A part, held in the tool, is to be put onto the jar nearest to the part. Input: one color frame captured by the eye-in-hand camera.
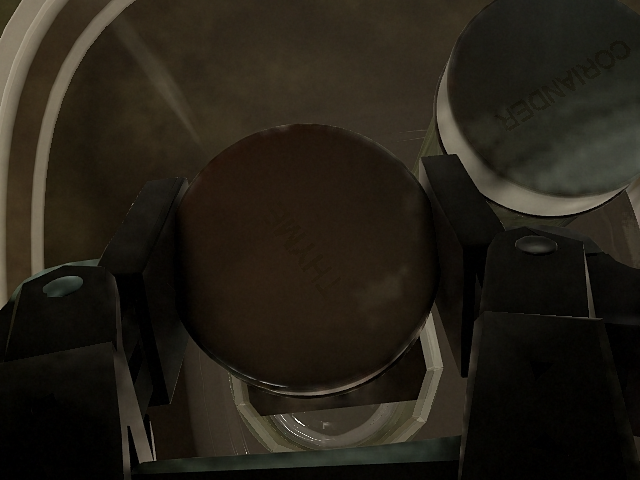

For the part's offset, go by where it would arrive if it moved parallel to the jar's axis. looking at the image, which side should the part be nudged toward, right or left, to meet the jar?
right

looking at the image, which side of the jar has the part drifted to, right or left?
left

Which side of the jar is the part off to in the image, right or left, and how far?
Left, 5 mm

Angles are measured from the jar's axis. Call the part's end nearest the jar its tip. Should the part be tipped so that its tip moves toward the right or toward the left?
Its tip should move toward the left.

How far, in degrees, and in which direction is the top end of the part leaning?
2° to the left

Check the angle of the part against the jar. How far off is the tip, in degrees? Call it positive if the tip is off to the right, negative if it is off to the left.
+2°

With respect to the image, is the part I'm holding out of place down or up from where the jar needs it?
up

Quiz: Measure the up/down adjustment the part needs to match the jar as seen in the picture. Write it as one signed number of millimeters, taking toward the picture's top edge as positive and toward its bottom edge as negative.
-15 mm
